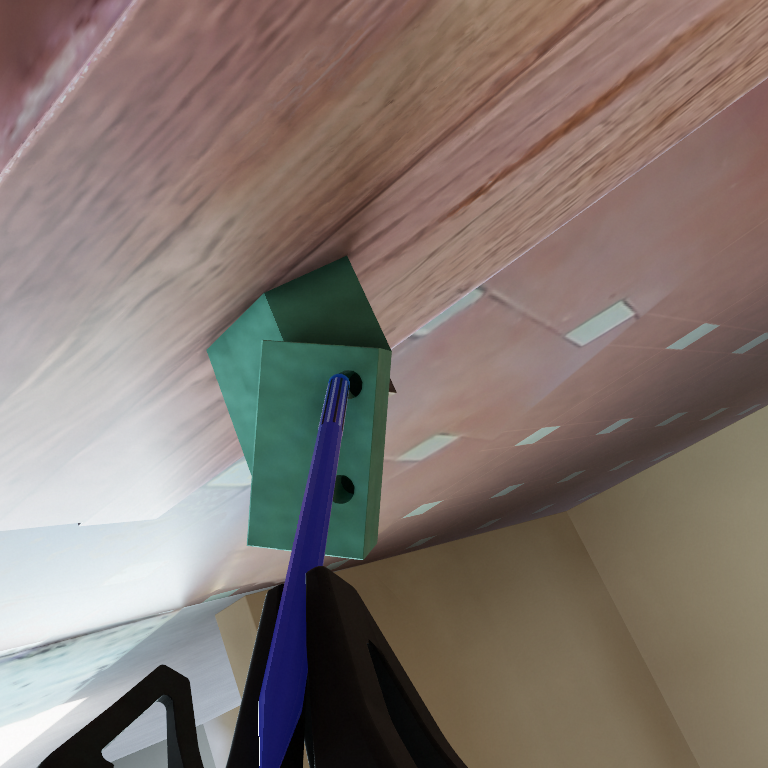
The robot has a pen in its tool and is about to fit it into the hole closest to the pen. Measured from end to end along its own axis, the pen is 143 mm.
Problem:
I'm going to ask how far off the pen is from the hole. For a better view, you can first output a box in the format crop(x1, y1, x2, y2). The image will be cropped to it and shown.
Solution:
crop(290, 340, 390, 440)
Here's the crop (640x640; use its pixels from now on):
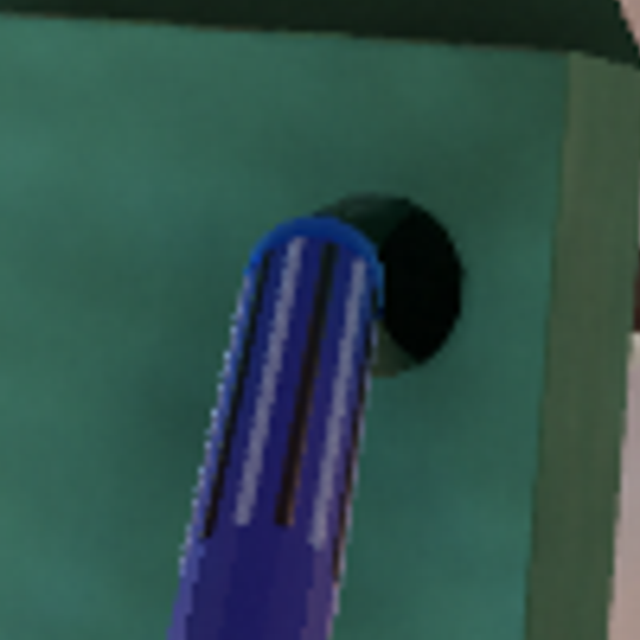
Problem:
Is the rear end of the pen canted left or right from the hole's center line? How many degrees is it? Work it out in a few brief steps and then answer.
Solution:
Leading end at (316, 268)
30 mm back along its center line: (270, 523)
If it were straight, that would be at (153, 267)
The difference has a component of 102.2 px right
At about 22.51 px/mm, that's 102.2 / 22.51 = 4.5 mm
Its rear end leans asin(4.5 / 30) = 9° that way, so its leading end points left
Answer: 9° right
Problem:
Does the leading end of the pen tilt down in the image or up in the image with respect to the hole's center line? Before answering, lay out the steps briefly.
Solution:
Leading end at (316, 268)
30 mm back along its center line: (270, 523)
If it were straight, that would be at (153, 267)
The difference has a component of 257.1 px down in the image
At about 23.2 px/mm, that's 257.1 / 23.2 = 11.1 mm
Its rear end leans asin(11.1 / 30) = 22° that way, so its leading end points up in the image
Answer: Up
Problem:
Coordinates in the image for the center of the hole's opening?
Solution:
(372, 286)
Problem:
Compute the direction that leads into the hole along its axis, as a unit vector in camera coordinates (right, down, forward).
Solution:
[0.17, 0.00, 0.99]
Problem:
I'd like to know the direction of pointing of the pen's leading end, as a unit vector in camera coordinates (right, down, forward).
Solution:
[0.01, -0.37, 0.93]
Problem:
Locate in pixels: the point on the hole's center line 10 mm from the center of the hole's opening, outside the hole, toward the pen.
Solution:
(326, 286)
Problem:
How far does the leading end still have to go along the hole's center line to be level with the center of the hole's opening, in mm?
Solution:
Unclear when looking along the axis: about 0 to 14 mm. A look from the side would settle it.
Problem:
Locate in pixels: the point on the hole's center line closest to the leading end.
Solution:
(357, 286)
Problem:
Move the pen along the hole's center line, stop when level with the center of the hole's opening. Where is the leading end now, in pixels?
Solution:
(332, 268)
